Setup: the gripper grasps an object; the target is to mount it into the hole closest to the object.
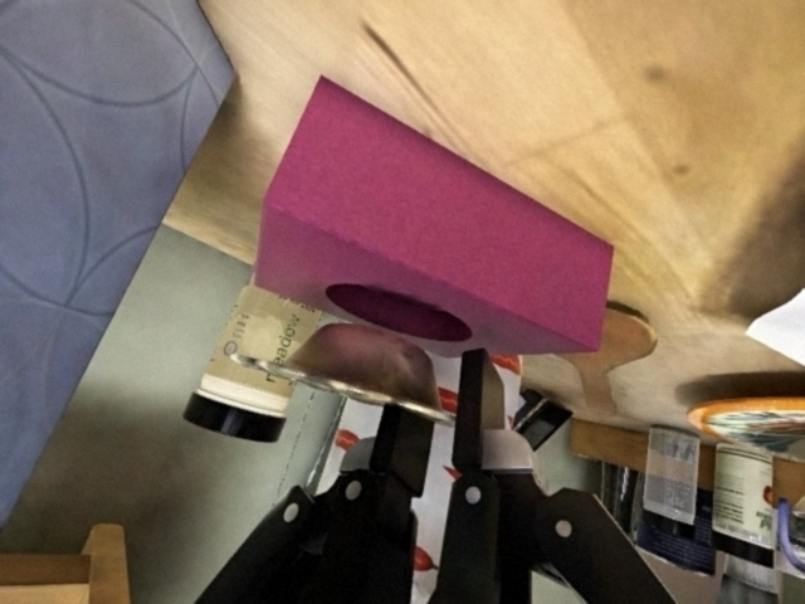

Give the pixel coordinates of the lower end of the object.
x=377, y=338
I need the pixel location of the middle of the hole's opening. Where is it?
x=397, y=316
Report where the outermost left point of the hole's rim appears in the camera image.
x=324, y=293
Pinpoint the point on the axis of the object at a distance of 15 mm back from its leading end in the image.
x=366, y=376
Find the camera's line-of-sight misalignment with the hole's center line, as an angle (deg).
76
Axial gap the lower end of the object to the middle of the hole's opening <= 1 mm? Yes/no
No
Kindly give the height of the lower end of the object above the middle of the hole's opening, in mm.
11.5
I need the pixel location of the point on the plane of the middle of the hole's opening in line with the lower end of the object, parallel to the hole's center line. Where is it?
x=386, y=310
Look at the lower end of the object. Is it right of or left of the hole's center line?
Left
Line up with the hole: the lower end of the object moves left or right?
Right
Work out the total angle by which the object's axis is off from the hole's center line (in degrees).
1
